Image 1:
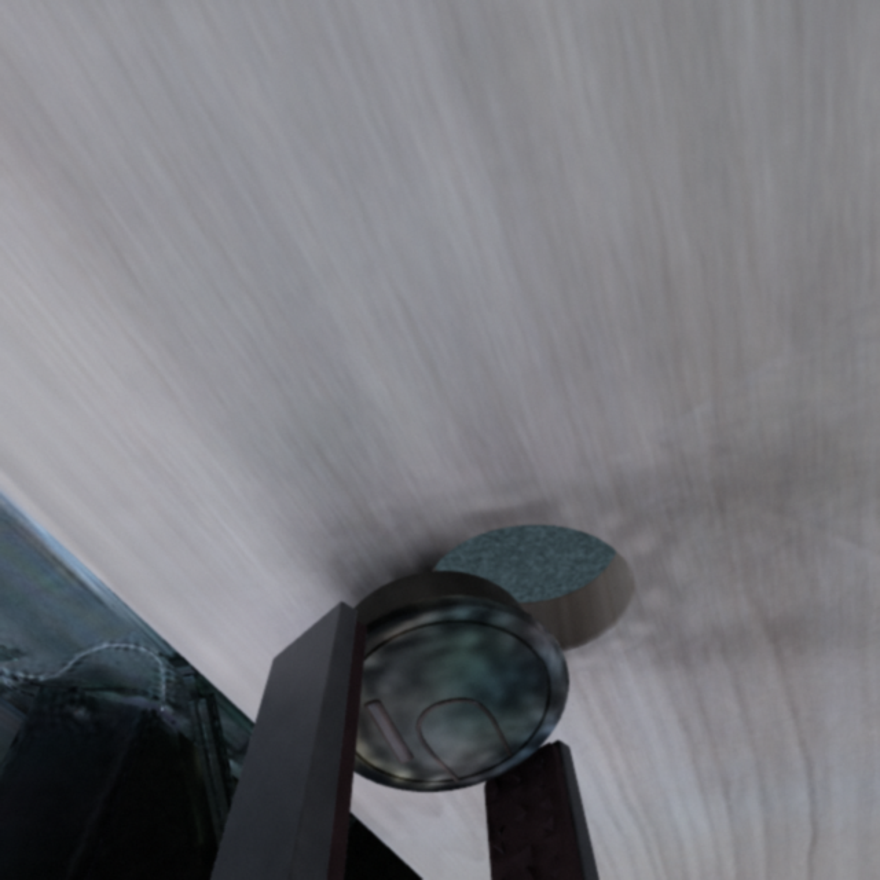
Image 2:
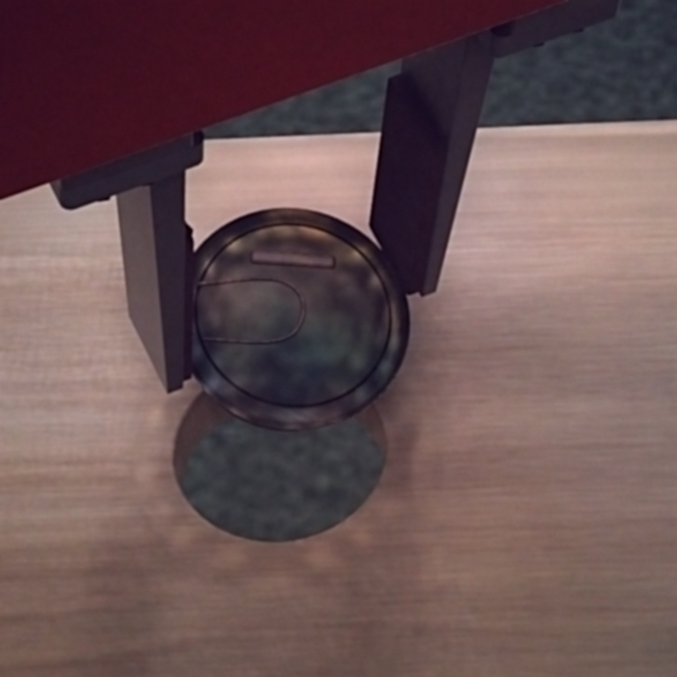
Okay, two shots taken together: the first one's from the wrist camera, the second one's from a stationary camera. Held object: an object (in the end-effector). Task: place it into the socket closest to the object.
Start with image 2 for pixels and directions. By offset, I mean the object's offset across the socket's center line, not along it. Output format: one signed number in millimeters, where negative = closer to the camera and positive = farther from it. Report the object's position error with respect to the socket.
21
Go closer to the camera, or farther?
Closer.
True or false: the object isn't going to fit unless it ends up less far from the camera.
True
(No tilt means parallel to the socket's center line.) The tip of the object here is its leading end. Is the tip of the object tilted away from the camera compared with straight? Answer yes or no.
yes
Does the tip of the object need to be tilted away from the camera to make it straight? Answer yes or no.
no
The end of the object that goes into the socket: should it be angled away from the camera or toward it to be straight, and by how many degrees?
Toward the camera, 14°
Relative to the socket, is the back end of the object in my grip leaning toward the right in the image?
Yes
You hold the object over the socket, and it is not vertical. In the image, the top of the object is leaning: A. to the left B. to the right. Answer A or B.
B
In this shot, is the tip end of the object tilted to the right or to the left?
It's tilted to the left.
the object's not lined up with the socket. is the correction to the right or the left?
to the left
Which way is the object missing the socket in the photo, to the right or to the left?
It's missing it to the right.
